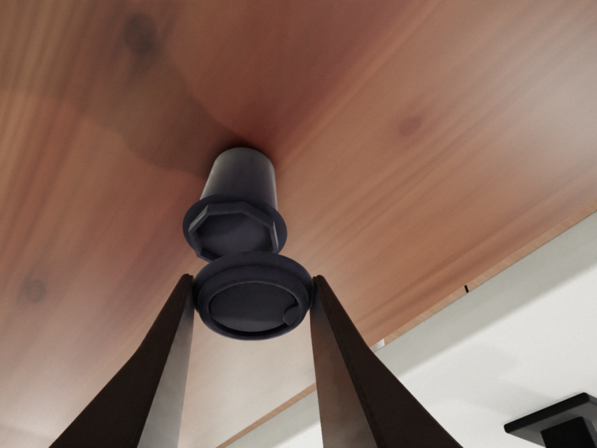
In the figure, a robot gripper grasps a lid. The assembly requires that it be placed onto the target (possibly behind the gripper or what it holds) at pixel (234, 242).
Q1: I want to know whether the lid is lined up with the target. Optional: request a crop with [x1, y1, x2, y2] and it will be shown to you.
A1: [170, 180, 410, 420]
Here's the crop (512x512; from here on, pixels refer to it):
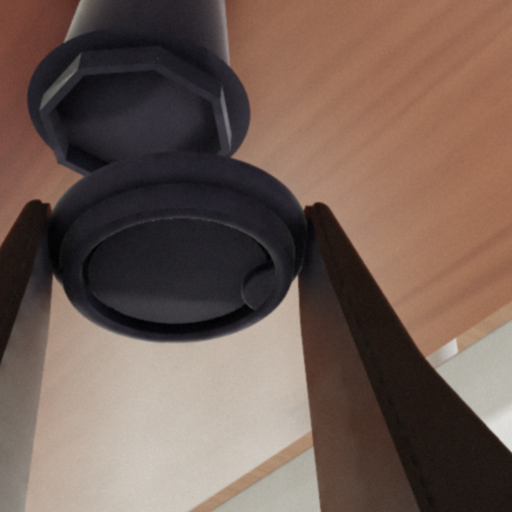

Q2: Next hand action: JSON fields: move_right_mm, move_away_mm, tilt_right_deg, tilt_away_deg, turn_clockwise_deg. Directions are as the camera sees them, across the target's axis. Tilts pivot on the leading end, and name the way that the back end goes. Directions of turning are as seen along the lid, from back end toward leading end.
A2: {"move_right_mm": -7.8, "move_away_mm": 3.5, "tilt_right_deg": -4, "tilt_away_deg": 0, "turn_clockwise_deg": 0}
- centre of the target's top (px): [137, 132]
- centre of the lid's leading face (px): [178, 238]
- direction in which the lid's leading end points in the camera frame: [-0.07, -0.69, 0.72]
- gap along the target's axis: 22.7 mm
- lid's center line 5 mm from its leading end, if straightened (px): [175, 268]
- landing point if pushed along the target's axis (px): [189, 122]
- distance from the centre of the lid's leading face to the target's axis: 8.5 mm
